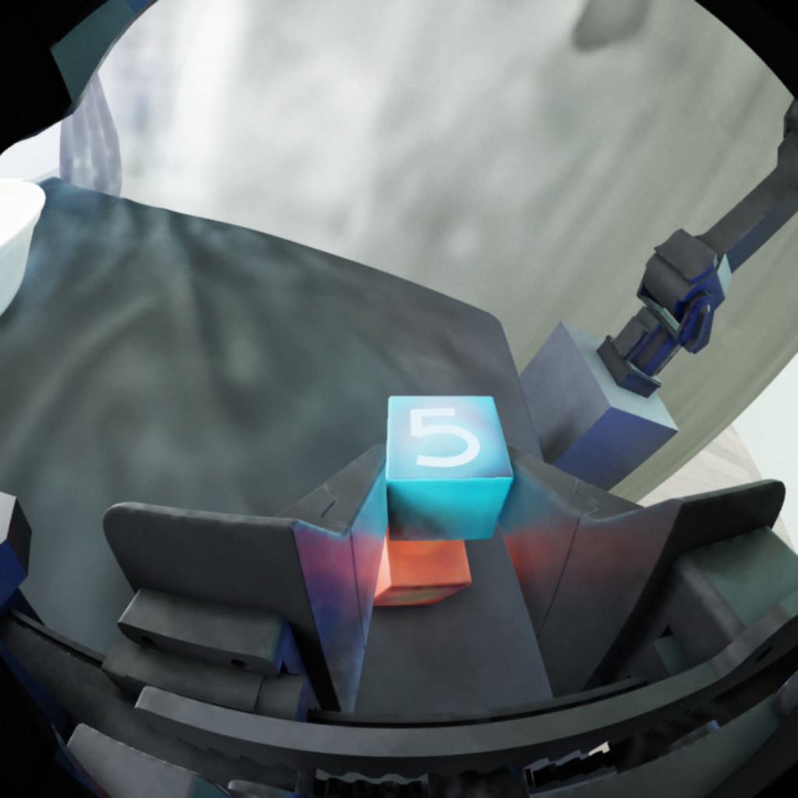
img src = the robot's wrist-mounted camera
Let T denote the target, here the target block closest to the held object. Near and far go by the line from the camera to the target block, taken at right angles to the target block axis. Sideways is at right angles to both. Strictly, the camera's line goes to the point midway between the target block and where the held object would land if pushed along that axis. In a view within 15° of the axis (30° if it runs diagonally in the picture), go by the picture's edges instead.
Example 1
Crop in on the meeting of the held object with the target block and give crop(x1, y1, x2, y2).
crop(320, 350, 560, 590)
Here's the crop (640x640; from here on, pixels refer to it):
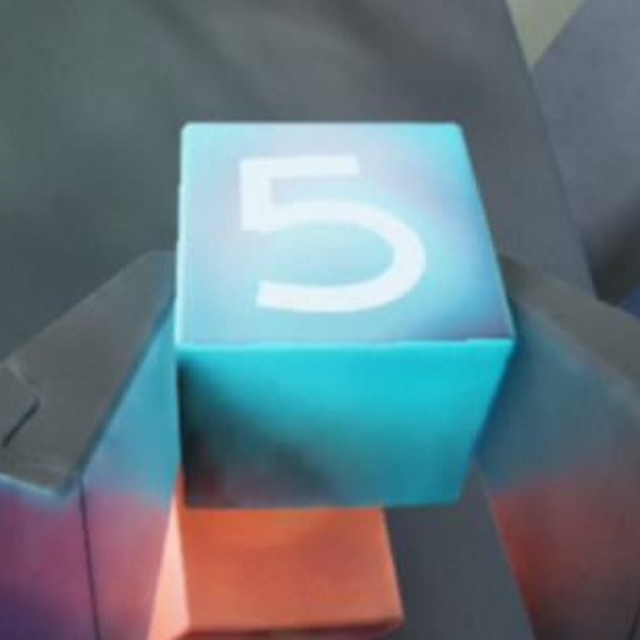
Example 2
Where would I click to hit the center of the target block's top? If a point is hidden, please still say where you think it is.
(285, 516)
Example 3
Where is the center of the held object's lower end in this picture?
(313, 398)
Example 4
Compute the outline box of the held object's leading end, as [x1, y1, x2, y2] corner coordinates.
[182, 299, 456, 511]
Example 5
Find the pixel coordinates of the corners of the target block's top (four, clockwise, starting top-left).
(161, 404), (366, 418), (408, 623), (185, 631)
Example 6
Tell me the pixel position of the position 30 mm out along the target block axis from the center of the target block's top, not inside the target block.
(406, 408)
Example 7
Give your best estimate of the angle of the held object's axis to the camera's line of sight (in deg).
34.7
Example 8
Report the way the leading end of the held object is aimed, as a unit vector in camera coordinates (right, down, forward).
[0.00, 0.76, 0.65]
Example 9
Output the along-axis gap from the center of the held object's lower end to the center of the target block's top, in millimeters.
16.3
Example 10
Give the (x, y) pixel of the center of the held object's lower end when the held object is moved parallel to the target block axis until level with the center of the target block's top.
(257, 457)
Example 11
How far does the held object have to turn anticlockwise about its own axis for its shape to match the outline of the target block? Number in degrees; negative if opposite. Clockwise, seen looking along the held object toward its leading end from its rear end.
+7.9
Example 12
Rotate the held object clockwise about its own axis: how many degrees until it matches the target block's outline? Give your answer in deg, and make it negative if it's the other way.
-7.9
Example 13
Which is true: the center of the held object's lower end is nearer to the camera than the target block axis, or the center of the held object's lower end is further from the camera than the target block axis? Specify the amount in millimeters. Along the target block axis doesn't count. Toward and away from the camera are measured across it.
3.5 mm further
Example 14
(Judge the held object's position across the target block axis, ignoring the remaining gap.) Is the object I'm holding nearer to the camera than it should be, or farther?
It's farther than it should be.
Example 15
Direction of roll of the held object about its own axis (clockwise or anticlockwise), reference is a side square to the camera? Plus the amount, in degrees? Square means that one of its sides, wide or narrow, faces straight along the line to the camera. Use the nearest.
9.8° anticlockwise
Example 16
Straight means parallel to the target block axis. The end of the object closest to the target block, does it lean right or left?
It leans right.
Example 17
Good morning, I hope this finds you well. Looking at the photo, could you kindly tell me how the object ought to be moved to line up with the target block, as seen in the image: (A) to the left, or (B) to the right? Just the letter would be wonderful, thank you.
B
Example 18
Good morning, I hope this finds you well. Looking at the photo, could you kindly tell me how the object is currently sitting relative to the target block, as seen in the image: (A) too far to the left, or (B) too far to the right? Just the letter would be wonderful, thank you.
A
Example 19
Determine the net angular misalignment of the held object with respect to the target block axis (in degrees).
21.9
